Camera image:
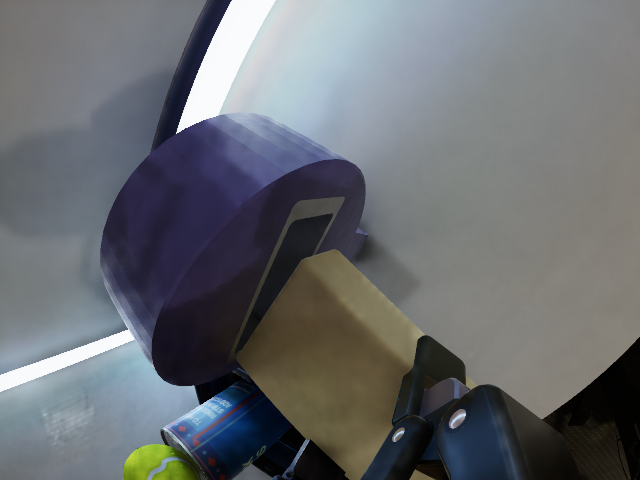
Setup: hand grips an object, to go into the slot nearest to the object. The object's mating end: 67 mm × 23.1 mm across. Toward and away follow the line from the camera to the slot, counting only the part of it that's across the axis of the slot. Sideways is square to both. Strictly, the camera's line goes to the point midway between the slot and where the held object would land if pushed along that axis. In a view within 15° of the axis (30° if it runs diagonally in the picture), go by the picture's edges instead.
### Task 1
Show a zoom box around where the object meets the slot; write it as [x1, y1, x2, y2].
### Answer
[110, 120, 470, 480]
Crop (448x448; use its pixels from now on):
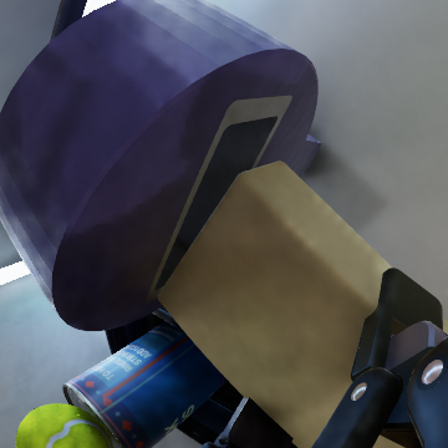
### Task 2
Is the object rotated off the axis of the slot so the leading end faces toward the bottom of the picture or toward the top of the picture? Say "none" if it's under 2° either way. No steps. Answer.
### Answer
Up
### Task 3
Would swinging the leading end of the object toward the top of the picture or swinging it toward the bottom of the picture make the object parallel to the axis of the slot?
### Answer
Down
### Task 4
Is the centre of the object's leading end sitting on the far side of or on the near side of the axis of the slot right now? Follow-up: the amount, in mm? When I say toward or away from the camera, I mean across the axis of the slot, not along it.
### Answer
Far side, 4 mm
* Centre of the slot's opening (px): x=210, y=212
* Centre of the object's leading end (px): x=211, y=235
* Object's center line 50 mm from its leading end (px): x=315, y=346
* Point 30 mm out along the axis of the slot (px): x=279, y=272
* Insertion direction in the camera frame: [-0.74, -0.57, 0.34]
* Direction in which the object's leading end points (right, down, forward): [-0.67, -0.66, 0.33]
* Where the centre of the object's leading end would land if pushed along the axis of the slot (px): x=202, y=227
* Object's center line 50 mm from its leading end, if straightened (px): x=327, y=335
